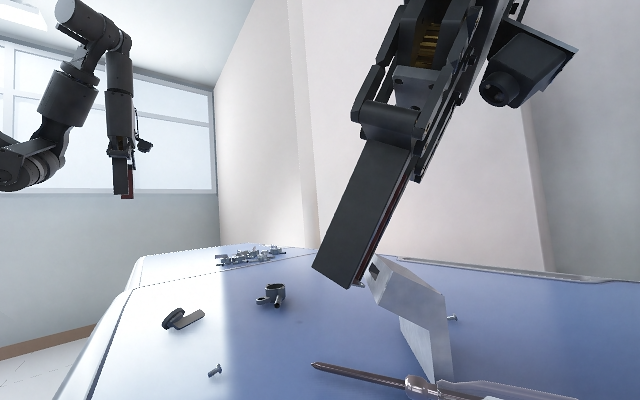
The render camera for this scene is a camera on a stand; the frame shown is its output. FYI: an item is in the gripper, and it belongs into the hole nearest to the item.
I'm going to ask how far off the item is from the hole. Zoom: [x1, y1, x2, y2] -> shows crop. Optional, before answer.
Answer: [310, 240, 430, 360]
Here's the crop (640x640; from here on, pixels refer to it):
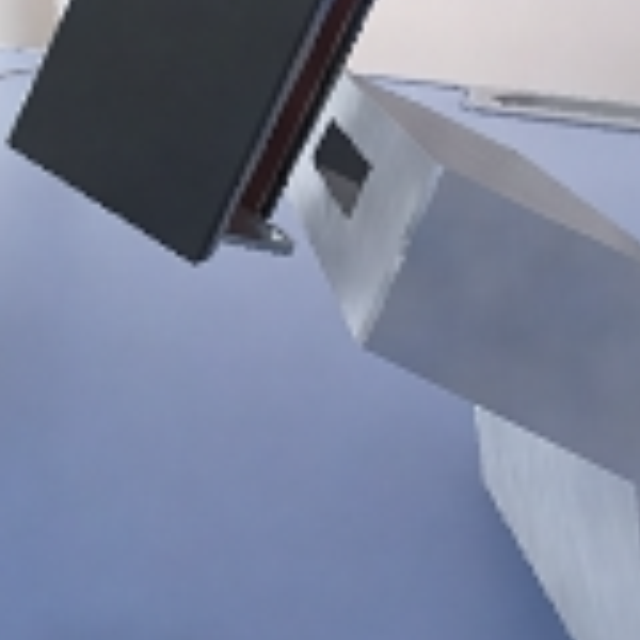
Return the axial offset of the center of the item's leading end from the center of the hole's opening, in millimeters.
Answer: 1.9 mm
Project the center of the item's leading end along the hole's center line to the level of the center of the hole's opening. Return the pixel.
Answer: (310, 256)
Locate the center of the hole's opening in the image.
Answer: (338, 163)
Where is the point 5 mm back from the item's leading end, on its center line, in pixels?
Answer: (251, 227)
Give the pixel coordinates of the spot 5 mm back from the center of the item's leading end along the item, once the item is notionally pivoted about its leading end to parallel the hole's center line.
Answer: (251, 226)
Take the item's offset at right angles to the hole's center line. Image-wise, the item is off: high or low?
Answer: Low
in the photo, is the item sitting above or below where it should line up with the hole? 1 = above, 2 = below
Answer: 2
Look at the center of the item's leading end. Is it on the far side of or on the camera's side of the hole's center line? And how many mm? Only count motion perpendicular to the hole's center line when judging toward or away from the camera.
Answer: Can't tell exactly from this view: somewhere between 10.0 mm to the camera's side and 0.0 mm. A closer look or another angle would help.
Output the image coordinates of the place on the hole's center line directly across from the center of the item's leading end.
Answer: (322, 155)
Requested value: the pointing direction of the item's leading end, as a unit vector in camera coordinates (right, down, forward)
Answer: [0.91, 0.41, -0.06]
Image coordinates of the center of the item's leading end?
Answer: (294, 248)
